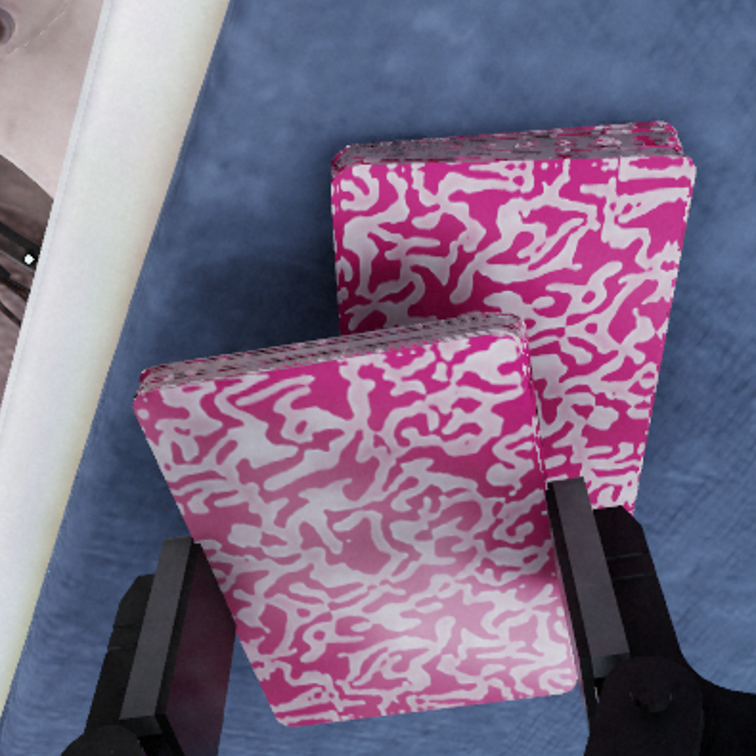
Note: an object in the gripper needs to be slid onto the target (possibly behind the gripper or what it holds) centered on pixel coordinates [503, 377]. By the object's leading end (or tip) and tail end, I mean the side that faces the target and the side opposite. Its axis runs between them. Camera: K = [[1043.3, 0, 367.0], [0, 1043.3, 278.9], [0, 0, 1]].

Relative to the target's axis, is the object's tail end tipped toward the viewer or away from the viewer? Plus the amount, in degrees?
0 degrees
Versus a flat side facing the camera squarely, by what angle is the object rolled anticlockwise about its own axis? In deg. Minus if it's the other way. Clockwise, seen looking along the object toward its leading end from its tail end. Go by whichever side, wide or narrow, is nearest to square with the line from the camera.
+11
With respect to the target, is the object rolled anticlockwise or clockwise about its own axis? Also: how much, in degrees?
anticlockwise, 11 degrees
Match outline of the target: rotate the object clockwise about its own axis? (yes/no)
yes
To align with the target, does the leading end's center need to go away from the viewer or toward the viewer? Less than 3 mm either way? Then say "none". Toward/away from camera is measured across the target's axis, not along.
toward
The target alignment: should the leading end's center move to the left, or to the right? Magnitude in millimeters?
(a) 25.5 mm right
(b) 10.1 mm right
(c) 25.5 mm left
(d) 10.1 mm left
a
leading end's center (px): [381, 537]
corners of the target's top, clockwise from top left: [335, 167], [703, 154], [631, 537], [348, 550]
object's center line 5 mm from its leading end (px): [382, 560]
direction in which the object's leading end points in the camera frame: [0.00, -0.57, 0.82]
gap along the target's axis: 23.7 mm
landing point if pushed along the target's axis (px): [374, 441]
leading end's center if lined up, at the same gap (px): [526, 470]
